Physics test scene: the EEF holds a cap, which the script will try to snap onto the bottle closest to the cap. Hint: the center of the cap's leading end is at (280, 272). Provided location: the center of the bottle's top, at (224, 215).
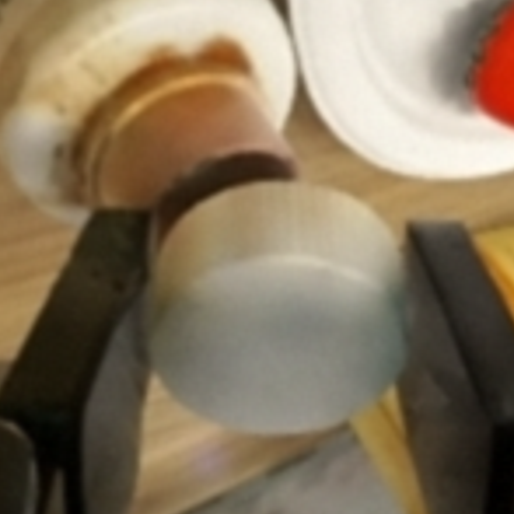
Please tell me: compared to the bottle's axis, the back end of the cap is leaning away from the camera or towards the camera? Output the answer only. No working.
Towards

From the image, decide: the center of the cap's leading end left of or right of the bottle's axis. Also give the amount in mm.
Right, 2.0 mm

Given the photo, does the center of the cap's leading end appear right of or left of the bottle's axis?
Right

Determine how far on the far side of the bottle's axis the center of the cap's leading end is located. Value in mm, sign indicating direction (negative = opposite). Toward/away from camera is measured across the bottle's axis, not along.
-0.7

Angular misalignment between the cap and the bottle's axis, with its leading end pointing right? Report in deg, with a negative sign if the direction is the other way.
23

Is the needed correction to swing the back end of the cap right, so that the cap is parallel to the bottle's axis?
Yes

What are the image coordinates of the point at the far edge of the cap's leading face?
(313, 349)

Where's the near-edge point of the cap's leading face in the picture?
(242, 182)

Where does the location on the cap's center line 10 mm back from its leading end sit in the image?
(280, 344)

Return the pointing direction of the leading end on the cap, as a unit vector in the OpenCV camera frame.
[-0.04, -0.54, 0.84]

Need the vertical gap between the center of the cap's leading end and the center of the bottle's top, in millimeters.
11.5 mm

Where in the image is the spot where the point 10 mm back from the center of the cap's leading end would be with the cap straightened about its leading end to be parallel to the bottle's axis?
(325, 342)

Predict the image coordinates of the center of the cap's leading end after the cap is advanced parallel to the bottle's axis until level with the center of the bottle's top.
(236, 203)
